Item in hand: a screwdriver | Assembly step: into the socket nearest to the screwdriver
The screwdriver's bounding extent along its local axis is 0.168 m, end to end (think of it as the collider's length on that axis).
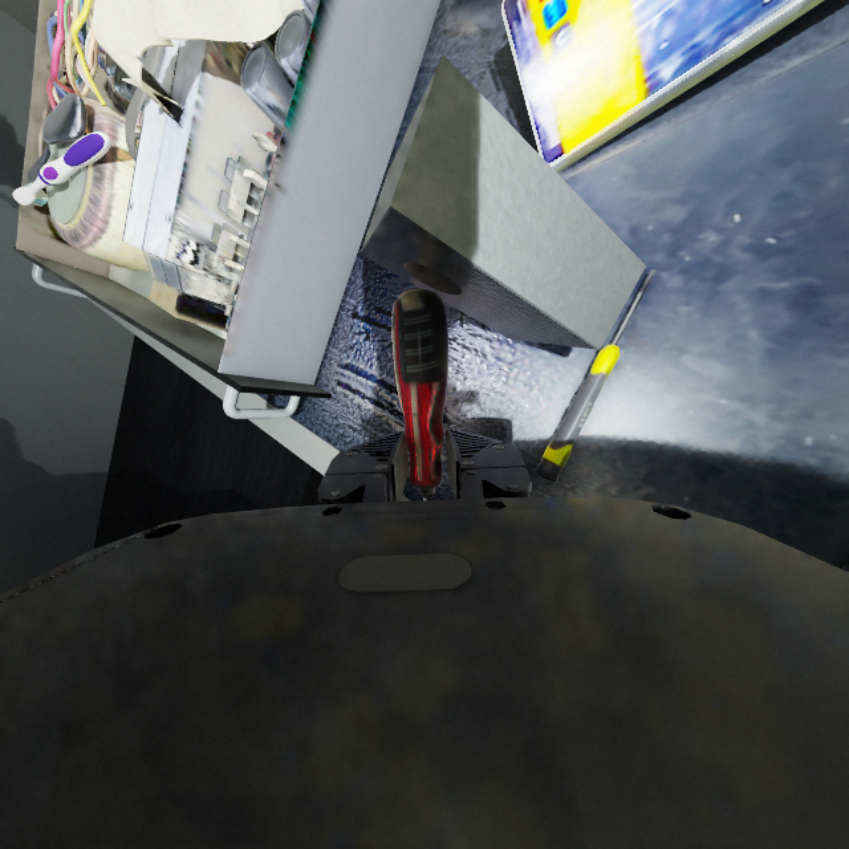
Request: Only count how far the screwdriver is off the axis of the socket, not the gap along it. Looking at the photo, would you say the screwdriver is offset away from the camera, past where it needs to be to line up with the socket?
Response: Yes
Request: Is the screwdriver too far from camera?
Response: Yes
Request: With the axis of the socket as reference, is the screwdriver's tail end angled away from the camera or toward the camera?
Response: Toward
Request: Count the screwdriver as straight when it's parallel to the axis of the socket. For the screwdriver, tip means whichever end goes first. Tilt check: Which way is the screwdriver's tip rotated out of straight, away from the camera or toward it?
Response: The tip is rotated 3.4° away from the camera.
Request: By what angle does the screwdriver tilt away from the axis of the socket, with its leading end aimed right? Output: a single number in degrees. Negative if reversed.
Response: -25.7
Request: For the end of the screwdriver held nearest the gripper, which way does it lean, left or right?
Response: right
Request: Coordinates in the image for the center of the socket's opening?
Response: [432, 279]
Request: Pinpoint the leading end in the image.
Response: [418, 289]
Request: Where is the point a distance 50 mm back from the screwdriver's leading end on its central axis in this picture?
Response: [422, 380]
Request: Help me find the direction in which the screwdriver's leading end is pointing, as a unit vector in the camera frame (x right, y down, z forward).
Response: [-0.05, -0.98, -0.21]
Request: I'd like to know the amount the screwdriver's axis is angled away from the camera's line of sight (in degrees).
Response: 76.1°
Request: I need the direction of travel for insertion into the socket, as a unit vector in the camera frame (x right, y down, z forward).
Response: [0.39, -0.90, -0.21]
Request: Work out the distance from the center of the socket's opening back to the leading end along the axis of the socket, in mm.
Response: 6 mm
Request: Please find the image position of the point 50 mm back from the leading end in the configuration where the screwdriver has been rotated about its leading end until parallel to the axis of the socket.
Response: [385, 373]
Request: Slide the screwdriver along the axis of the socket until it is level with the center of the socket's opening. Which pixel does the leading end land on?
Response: [422, 279]
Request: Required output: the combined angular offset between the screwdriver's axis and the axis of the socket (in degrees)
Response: 25.9°
